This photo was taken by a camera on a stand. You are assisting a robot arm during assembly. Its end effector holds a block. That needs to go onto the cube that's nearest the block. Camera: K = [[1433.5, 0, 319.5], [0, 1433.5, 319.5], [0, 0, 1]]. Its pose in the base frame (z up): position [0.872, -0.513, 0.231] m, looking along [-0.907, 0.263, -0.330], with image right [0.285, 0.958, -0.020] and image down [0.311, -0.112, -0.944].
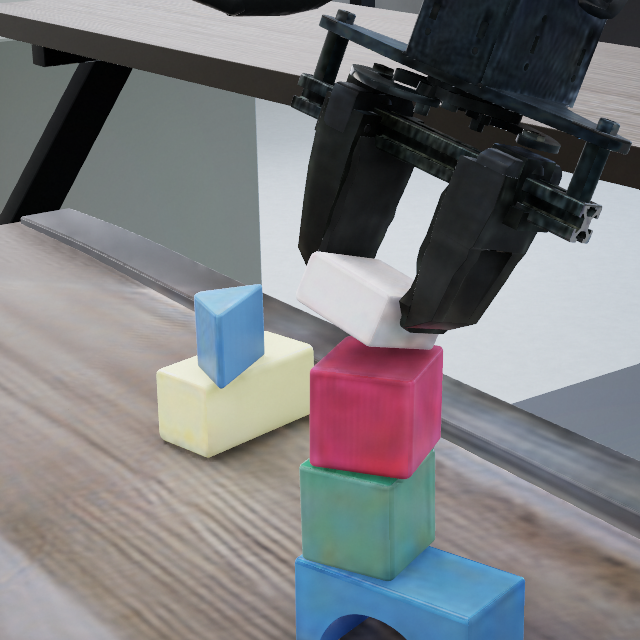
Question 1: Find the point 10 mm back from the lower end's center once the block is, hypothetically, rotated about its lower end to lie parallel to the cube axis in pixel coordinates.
(362, 290)
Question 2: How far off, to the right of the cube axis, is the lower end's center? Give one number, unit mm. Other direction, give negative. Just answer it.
-3.9
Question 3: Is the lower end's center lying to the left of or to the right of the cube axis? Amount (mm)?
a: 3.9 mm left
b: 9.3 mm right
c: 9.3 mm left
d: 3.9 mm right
a
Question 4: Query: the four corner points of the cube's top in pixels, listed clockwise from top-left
(307, 369), (346, 333), (444, 344), (411, 381)
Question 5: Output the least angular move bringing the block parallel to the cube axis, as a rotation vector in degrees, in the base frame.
[23, -3, 0]
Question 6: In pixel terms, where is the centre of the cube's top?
(377, 356)
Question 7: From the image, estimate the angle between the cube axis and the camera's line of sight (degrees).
69
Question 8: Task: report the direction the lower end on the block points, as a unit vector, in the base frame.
[-0.05, -0.38, -0.92]
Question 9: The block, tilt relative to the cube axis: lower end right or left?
Left
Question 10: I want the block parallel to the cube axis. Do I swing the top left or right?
Left
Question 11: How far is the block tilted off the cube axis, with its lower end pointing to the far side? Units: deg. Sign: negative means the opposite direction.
-4
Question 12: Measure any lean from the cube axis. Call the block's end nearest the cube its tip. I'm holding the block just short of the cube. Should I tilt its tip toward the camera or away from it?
Away from the camera.
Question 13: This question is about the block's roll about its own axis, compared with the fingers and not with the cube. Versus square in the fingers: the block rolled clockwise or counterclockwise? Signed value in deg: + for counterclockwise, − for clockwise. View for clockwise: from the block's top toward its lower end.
-1
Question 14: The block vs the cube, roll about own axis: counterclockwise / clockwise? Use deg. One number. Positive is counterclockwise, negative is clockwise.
-23
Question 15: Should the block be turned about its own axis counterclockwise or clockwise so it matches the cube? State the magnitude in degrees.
23 degrees counterclockwise
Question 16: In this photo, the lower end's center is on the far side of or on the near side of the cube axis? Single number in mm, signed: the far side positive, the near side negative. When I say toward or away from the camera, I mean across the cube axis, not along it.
2.9
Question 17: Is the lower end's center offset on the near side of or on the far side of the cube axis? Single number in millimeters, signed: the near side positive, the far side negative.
-2.9
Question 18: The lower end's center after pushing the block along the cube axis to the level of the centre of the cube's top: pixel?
(363, 352)
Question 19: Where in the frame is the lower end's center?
(362, 325)
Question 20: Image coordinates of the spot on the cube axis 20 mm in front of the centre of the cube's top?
(376, 287)
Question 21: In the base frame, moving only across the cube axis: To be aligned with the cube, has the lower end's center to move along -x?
No
